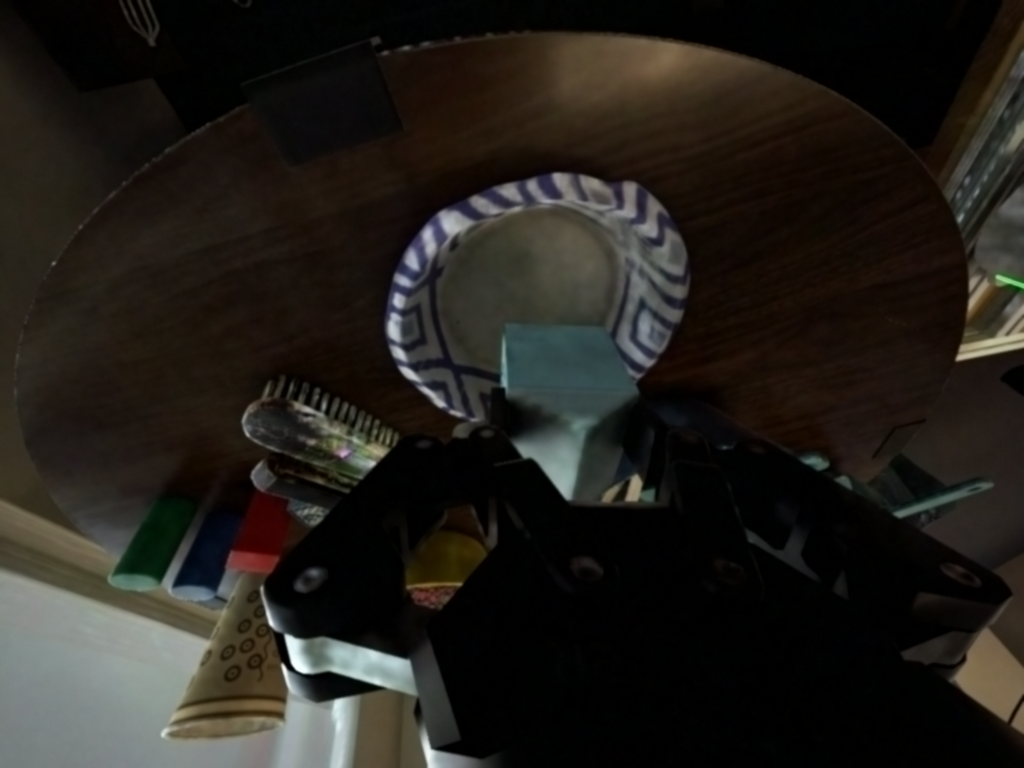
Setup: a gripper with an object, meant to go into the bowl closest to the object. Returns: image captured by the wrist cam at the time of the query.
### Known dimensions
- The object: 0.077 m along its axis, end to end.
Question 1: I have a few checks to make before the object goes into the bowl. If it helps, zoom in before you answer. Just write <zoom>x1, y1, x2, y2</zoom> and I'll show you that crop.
<zoom>240, 90, 820, 670</zoom>
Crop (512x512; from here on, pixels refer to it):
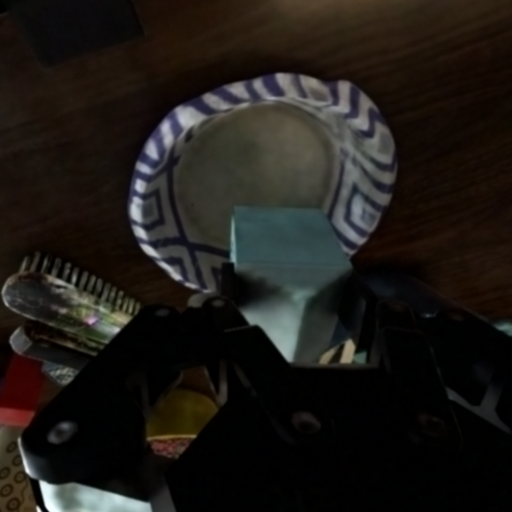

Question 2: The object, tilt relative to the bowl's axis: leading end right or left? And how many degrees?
Right, 3 degrees

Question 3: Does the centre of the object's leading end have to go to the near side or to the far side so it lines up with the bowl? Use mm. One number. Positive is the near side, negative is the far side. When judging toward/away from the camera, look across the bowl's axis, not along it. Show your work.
Leading end at (273, 244), bowl at (266, 214)
Gap along the axis ≈ 6.1 mm
Pushed straight in, it lands at (271, 238)
Its miss has a component of 24.4 px to the far side
Scale that way ≈ 1.32 px/mm
Offset = 24.4 / 1.32 = 18.5 mm
Answer: +18.5

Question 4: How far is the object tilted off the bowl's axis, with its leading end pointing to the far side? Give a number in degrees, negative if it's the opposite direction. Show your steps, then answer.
If it were straight, the object would be seen about 43° from end-on
It's seen about 35° from end-on
Its tail end leans 43 - 35 = 8° to the near side, so its leading end points to the far side
Answer: +8

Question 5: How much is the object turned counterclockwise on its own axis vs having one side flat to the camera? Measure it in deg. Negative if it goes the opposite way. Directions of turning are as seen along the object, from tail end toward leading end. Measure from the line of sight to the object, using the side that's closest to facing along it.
-15

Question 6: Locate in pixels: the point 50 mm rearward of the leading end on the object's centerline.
(285, 303)

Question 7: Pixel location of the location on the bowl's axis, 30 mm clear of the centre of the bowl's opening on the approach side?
(276, 249)

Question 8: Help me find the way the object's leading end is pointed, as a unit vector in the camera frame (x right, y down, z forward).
[-0.04, -0.59, 0.80]

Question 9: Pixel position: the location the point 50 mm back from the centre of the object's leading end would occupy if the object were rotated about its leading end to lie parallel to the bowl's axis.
(292, 311)
